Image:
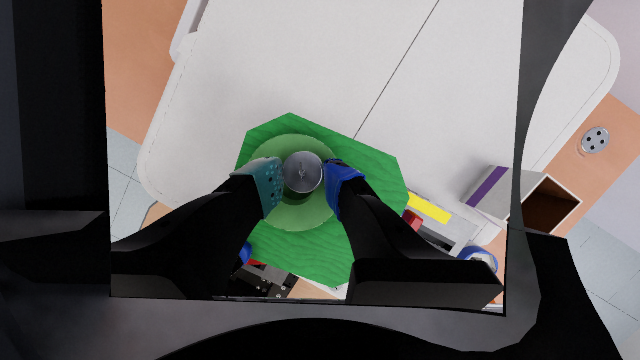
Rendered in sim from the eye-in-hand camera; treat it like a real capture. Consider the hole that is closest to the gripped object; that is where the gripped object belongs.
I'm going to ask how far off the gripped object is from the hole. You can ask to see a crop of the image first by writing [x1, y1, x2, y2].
[230, 100, 350, 220]
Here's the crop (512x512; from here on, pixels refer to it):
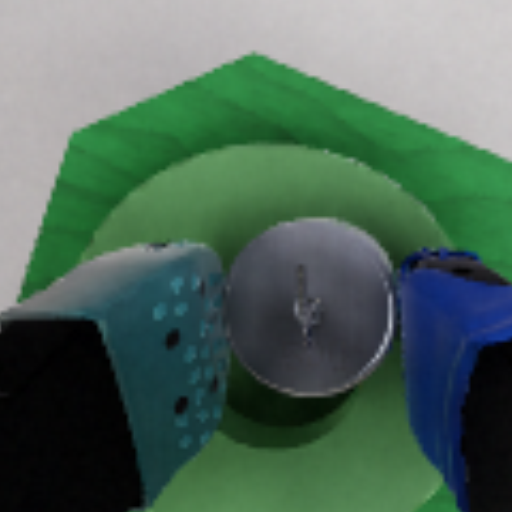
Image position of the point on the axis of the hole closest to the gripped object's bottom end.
(270, 366)
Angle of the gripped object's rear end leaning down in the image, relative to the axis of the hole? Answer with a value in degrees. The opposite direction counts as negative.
-1
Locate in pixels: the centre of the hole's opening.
(272, 362)
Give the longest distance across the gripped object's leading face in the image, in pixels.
161
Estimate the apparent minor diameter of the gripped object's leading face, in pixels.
157
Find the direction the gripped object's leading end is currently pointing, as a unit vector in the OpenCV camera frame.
[0.03, -0.17, 0.98]
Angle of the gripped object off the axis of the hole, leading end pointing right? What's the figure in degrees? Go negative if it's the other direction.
1
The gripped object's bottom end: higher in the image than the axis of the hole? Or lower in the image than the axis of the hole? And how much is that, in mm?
10.7 mm higher
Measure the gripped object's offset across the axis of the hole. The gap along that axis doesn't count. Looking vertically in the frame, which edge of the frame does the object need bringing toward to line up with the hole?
The bottom edge
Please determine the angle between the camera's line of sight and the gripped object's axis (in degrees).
9
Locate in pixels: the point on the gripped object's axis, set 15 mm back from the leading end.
(308, 311)
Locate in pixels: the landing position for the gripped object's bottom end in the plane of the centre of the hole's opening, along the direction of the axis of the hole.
(321, 295)
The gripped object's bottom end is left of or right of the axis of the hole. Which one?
right
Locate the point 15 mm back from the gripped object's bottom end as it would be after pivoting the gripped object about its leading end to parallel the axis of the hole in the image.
(309, 314)
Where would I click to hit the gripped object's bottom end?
(319, 298)
